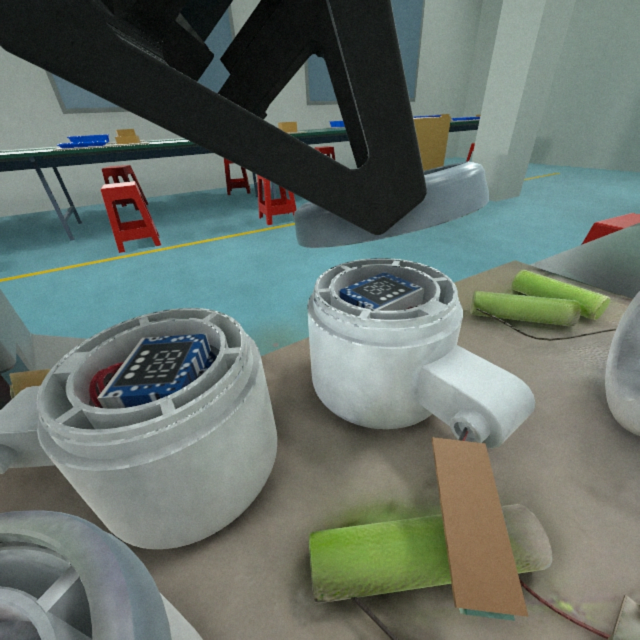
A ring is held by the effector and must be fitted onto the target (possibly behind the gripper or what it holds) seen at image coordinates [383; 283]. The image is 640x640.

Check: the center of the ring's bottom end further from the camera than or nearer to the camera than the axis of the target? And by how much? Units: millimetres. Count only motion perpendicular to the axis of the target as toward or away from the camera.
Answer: 0.6 mm nearer

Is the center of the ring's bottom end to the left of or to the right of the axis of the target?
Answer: Left

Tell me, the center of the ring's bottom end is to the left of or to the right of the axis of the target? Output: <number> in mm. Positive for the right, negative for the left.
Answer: -0.6

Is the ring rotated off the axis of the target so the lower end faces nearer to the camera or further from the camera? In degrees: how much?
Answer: 8° nearer

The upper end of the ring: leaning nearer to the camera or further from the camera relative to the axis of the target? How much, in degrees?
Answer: 8° further

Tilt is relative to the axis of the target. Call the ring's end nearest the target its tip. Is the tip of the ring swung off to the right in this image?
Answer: Yes.

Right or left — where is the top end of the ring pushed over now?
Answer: It is pushed over to the left.

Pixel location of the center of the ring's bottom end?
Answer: (385, 221)

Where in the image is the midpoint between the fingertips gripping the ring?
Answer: (386, 210)

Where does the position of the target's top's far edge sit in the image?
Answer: (384, 257)

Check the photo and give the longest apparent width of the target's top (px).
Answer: 143

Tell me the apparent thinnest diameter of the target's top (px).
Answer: 64

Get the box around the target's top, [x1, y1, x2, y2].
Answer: [314, 257, 457, 321]

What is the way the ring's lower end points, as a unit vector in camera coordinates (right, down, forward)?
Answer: [0.24, 0.89, 0.38]

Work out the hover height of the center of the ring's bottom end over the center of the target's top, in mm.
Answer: 23.1

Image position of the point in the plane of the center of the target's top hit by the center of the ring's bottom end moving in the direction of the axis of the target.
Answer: (381, 284)

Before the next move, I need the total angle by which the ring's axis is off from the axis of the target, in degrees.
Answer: 15
